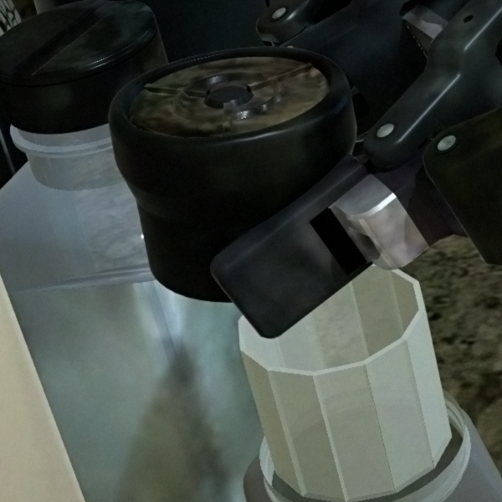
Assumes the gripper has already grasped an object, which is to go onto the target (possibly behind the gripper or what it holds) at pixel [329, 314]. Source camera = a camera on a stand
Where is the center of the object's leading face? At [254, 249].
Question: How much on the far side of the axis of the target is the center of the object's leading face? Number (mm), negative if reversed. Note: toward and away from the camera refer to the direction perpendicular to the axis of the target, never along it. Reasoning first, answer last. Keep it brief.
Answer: Bottom at [254, 249], target at [329, 314]
Gap along the axis ≈ 9.1 mm
Pushed straight on, it lands at [263, 282]
Its miss has a component of 48.1 px to the far side
Scale that way ≈ 2.49 px/mm
Offset = 48.1 / 2.49 = 19.3 mm
Final answer: 19.3
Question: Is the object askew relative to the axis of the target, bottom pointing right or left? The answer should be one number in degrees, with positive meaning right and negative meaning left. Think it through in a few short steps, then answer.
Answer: Bottom at [254, 249]
30 mm back along its center line: [234, 127]
If it were straight, that would be at [222, 132]
The difference has a component of 13.0 px right
At about 4.71 px/mm, that's 13.0 / 4.71 = 2.8 mm
Its rear end leans asin(2.8 / 30) = 5° that way, so its bottom points left
Final answer: -5
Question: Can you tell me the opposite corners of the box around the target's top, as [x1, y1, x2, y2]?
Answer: [238, 260, 422, 373]
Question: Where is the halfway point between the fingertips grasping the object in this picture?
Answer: [196, 262]
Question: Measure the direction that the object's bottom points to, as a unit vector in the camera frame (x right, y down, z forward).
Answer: [0.11, 0.88, 0.47]
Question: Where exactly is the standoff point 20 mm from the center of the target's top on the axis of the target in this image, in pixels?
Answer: [310, 237]
